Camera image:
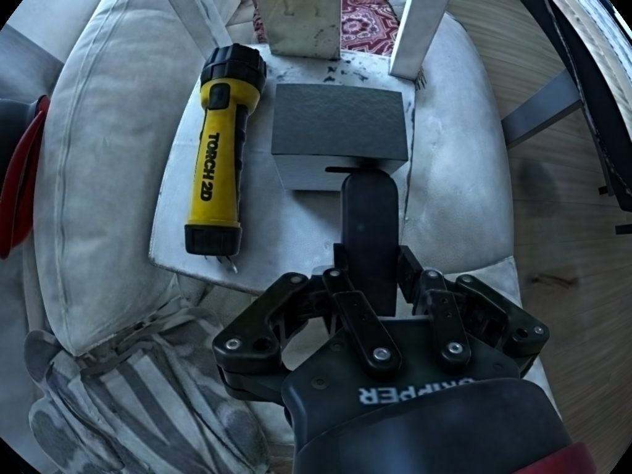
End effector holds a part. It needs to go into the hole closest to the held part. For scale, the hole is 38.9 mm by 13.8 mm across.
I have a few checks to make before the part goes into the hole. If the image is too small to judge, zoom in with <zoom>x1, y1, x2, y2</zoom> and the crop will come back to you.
<zoom>260, 110, 510, 360</zoom>
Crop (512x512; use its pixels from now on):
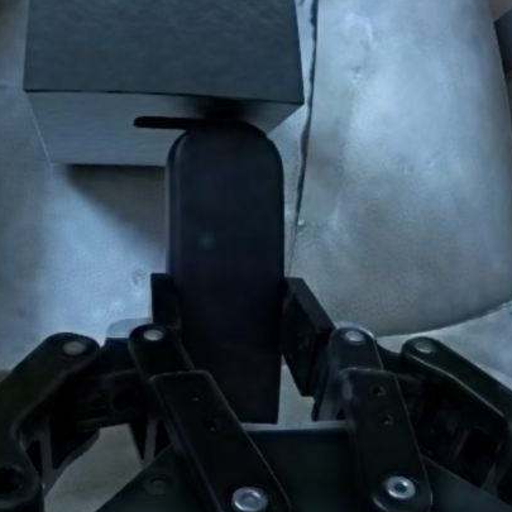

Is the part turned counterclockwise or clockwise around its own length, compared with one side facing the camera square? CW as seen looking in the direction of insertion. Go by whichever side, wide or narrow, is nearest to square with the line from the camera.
clockwise

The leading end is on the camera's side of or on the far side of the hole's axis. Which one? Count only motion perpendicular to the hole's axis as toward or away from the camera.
camera's side

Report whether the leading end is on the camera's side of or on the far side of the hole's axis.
camera's side

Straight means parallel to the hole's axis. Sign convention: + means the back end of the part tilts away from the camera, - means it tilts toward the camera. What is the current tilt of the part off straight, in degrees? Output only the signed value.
+3

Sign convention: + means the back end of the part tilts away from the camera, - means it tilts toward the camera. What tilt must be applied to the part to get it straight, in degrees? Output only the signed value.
-3

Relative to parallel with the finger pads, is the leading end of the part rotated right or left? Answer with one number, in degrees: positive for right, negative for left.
-2

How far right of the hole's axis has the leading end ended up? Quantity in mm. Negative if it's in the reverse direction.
10.7

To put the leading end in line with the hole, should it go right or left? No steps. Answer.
left

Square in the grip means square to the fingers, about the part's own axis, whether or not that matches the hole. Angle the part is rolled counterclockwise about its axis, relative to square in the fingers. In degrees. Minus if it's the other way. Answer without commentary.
-6
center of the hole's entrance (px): [191, 124]
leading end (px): [223, 121]
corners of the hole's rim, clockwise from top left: [135, 115], [252, 122], [241, 133], [132, 127]
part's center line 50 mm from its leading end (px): [225, 275]
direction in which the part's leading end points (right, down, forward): [0.00, -1.00, -0.02]
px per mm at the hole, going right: 3.0

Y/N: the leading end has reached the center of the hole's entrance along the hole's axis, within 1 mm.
yes
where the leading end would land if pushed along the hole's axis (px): [223, 119]
